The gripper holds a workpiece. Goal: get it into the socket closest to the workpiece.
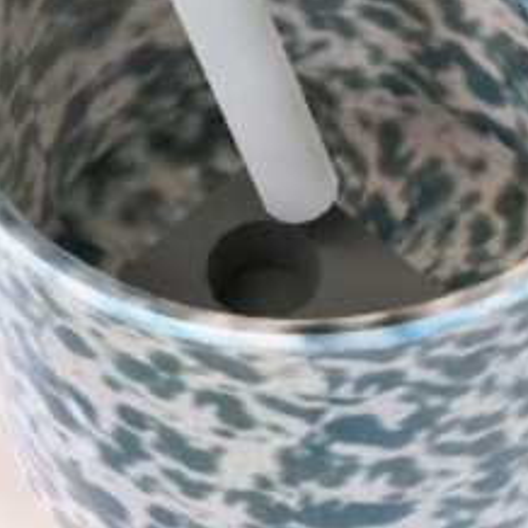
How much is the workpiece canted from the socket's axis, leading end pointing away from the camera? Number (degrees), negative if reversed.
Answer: 1.4
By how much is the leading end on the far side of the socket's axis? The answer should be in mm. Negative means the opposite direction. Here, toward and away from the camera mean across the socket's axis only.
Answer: 6.6
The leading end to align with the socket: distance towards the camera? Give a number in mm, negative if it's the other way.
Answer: 6.6
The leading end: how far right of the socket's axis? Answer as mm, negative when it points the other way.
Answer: 4.9
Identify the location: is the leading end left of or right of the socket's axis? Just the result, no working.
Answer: Right
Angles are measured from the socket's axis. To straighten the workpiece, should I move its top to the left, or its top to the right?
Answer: Top to the right
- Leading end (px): (303, 196)
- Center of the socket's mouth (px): (264, 269)
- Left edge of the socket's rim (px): (205, 272)
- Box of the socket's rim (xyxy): [205, 220, 322, 320]
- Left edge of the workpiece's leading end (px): (267, 201)
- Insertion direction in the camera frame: [-0.06, 0.48, 0.87]
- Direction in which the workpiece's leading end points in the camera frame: [0.13, 0.45, 0.89]
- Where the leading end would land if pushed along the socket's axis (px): (303, 219)
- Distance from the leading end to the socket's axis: 8.2 mm
